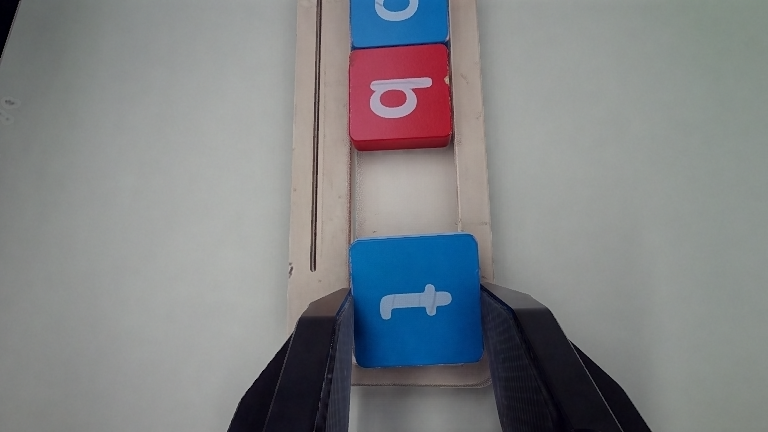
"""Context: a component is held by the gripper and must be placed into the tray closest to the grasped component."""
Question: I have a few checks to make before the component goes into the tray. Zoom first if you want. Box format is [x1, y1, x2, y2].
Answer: [230, 0, 660, 430]
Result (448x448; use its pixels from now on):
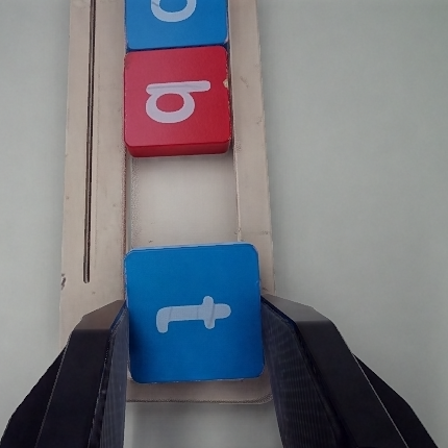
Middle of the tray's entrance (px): (181, 256)
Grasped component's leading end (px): (192, 305)
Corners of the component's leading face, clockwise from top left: (127, 247), (250, 240), (257, 364), (134, 370)
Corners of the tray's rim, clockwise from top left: (125, 149), (234, 143), (246, 378), (124, 378)
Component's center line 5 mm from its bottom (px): (193, 310)
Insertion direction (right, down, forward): [0.10, 0.19, 0.98]
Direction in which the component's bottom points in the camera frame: [0.03, -0.02, 1.00]

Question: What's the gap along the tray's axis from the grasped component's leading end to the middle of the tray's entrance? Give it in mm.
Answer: Can't tell exactly when looking along the axis: roughly 7 to 20 mm. A look from the side would settle it.
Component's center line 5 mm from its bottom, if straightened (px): (191, 305)
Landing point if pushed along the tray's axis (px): (193, 306)

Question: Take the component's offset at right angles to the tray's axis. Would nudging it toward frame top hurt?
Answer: No

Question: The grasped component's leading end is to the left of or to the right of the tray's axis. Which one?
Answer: Right

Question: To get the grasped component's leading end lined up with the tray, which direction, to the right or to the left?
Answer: Left

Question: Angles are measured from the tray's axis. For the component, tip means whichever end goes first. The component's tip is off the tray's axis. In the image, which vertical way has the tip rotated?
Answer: Up

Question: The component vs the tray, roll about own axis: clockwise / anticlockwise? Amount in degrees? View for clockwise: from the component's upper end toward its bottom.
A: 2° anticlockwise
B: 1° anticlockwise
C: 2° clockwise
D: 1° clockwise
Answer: A

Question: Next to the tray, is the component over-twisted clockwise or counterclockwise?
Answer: counterclockwise

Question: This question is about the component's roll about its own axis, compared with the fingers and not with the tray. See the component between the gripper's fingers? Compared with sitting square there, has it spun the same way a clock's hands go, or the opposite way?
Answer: It has spun the opposite way to a clock's hands, by 2°.

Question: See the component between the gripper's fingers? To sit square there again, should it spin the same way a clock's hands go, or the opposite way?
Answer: It should spin the same way as a clock's hands, by 2°.

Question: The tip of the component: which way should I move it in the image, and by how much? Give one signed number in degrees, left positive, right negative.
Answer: -4°

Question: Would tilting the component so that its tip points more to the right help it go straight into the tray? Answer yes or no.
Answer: yes
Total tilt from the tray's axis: 13°
